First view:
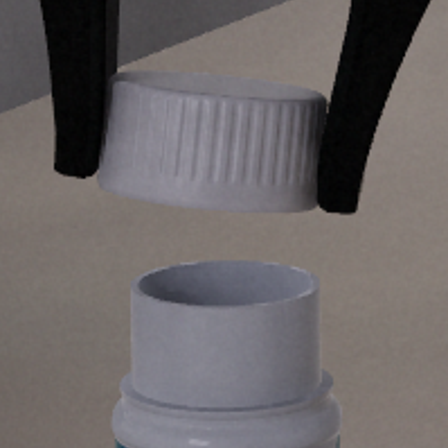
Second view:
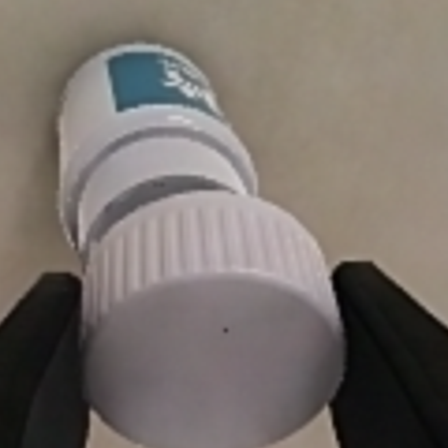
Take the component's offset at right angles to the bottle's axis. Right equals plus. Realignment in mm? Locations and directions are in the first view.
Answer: 2.6 mm
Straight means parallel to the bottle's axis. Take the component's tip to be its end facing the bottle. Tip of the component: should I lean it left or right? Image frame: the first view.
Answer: Right.
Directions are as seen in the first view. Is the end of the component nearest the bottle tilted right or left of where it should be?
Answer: left
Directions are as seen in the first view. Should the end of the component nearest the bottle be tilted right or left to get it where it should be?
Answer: right
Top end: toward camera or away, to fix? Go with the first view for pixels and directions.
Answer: toward
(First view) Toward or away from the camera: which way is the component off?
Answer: Toward the camera
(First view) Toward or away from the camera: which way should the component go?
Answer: Away from the camera
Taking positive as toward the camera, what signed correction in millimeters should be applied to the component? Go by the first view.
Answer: -2.9 mm
